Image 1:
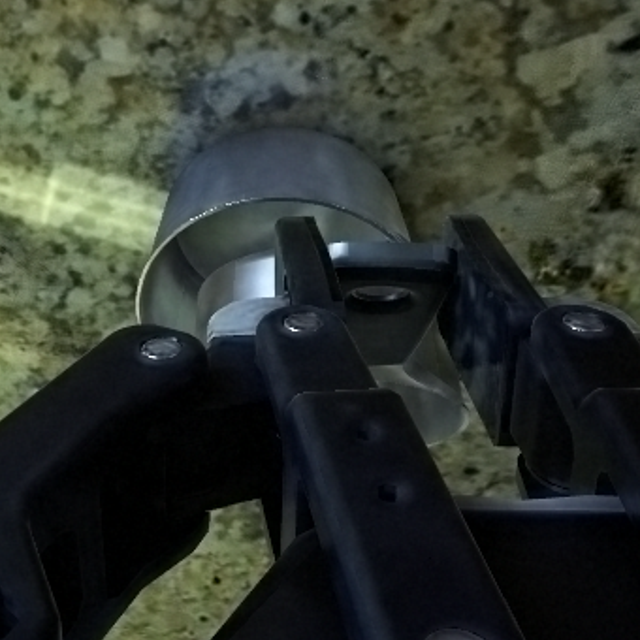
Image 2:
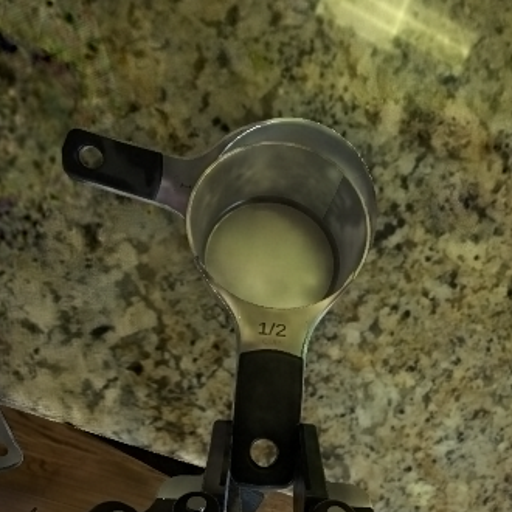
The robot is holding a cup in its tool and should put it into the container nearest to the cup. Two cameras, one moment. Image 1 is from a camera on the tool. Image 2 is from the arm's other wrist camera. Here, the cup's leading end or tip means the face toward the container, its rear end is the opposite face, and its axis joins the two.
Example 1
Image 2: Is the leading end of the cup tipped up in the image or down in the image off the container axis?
down

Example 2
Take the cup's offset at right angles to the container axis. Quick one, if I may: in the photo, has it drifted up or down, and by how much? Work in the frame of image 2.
Down, 20.5 mm

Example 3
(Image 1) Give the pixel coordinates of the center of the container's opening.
(281, 317)

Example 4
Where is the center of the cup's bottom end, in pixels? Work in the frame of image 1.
(317, 294)

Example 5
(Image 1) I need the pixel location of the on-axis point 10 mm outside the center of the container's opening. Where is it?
(281, 341)

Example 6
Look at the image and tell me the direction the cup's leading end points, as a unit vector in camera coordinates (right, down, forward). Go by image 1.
[0.05, -0.84, 0.54]

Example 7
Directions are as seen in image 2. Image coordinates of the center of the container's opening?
(289, 217)

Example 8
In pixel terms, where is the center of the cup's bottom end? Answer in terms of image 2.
(270, 261)

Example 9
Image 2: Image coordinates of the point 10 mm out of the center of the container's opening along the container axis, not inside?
(292, 215)

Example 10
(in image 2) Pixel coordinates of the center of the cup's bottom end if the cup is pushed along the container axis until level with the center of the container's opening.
(267, 261)

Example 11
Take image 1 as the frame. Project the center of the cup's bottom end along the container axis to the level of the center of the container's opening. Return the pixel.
(315, 262)

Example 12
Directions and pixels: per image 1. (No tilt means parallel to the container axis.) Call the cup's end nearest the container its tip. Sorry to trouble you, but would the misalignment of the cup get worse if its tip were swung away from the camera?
No
